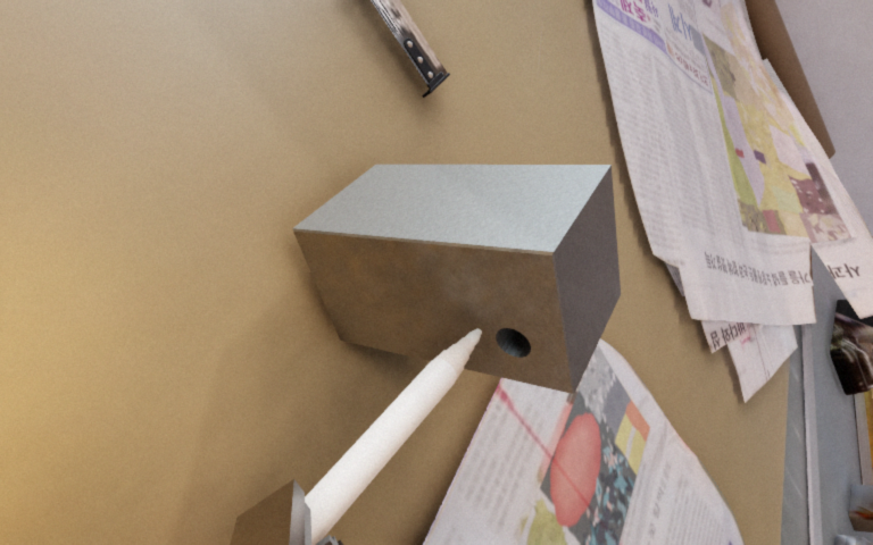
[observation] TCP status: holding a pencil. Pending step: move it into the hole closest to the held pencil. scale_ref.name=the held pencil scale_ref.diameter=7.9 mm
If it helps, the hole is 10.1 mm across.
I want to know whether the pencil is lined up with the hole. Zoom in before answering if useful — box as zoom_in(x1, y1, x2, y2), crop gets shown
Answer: zoom_in(400, 240, 570, 410)
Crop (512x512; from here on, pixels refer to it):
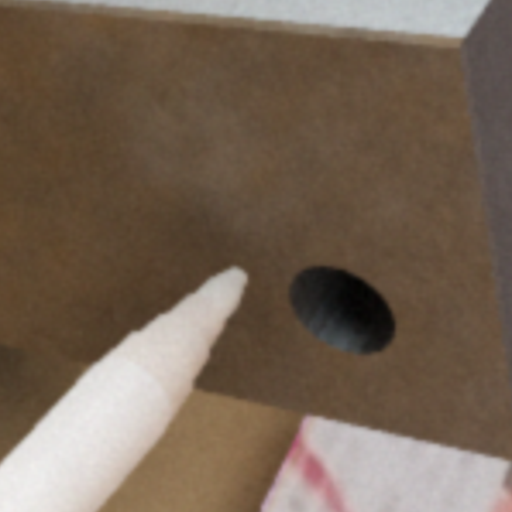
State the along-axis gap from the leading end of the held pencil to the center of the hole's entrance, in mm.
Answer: 2.1 mm
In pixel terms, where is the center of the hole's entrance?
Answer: [341, 310]
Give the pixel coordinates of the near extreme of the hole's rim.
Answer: [363, 280]
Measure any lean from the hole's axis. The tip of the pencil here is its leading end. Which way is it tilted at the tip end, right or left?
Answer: right
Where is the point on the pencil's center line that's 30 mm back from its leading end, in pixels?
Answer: [39, 499]
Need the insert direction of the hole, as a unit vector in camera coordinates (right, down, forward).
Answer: [0.49, -0.57, 0.66]
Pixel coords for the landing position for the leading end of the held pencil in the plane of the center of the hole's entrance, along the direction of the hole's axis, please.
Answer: [251, 257]
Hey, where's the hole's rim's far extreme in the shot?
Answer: [320, 340]
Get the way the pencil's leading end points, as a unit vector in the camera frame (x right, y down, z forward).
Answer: [0.57, -0.52, 0.63]
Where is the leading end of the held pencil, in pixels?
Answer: [240, 272]
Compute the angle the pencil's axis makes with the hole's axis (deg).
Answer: 5°
